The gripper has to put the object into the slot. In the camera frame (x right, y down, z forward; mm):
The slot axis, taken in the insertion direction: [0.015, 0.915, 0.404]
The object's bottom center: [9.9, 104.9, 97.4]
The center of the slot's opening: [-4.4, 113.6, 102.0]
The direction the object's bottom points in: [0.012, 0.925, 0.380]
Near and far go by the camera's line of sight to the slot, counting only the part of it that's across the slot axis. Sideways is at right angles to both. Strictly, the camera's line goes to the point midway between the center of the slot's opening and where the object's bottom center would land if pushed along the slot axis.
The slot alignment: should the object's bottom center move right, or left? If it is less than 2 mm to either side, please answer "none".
left
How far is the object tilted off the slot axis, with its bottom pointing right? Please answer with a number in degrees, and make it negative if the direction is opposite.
-0.1
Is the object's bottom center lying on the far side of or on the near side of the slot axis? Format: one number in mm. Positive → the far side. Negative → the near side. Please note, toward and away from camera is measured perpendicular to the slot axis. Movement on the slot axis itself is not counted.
-0.5
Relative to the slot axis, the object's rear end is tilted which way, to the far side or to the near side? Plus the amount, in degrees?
far side, 1.4°
